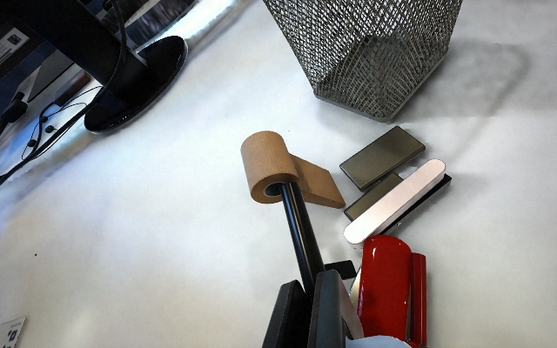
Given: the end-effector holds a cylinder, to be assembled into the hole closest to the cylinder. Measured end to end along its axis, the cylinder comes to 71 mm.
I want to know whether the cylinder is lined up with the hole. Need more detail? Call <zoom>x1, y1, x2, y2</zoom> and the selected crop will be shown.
<zoom>210, 110, 350, 250</zoom>
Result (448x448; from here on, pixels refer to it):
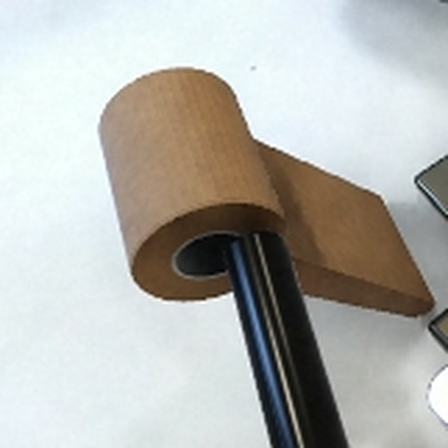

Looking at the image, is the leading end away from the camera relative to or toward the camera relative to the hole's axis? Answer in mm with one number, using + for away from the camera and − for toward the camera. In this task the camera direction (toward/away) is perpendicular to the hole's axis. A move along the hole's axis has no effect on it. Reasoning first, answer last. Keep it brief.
Leading end at (254, 246), hole at (211, 256)
Gap along the axis ≈ 3.0 mm
Pushed straight in, it lands at (248, 229)
Its miss has a component of 13.5 px toward the camera
Scale that way ≈ 3.96 px/mm
Offset = 13.5 / 3.96 = 3.4 mm
Answer: -3.4

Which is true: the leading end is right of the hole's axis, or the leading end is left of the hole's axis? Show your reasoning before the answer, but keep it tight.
Leading end at (254, 246), hole at (211, 256)
Gap along the axis ≈ 3.0 mm
Pushed straight in, it lands at (248, 229)
Its miss has a component of 43.1 px right
Scale that way ≈ 7.06 px/mm
Offset = 43.1 / 7.06 = 6.1 mm
Answer: right

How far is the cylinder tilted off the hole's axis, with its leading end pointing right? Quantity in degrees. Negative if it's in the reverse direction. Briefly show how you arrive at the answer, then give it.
Leading end at (254, 246)
20 mm back along its center line: (292, 383)
If it were straight, that would be at (301, 376)
The difference has a component of 11.0 px left
At about 8.19 px/mm, that's 11.0 / 8.19 = 1.3 mm
Its tail end leans asin(1.3 / 20) = 4° that way, so its leading end points right
Answer: 4

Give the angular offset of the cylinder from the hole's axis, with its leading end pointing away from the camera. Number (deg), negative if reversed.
-4
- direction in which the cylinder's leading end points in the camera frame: [-0.21, -0.81, 0.55]
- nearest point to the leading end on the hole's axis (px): (217, 272)
